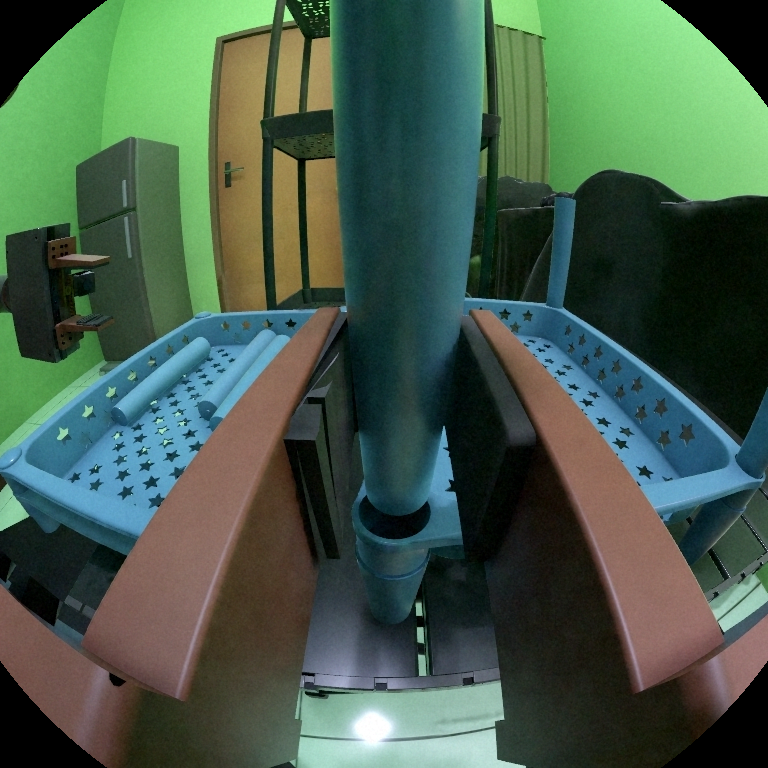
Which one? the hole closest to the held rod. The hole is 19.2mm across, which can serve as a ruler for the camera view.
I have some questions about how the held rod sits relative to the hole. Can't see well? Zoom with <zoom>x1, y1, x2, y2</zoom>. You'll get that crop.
<zoom>230, 200, 580, 550</zoom>
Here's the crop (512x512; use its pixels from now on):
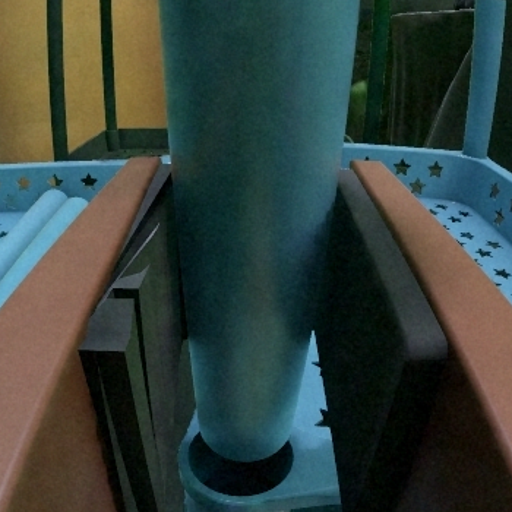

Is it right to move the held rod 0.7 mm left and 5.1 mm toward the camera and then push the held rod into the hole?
Not yet. Tilt the held rod's back end 10.9° away from the camera, pivoting on its bottom. Then make that move, and guide it straight in.
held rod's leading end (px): [245, 424]
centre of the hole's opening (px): [240, 453]
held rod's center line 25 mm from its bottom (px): [249, 334]
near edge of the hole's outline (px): [238, 495]
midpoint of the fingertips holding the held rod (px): [254, 250]
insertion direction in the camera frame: [0.00, 0.89, 0.47]
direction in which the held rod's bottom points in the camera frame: [0.01, 0.78, 0.62]
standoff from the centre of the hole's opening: 2.7 mm
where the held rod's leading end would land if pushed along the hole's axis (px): [244, 433]
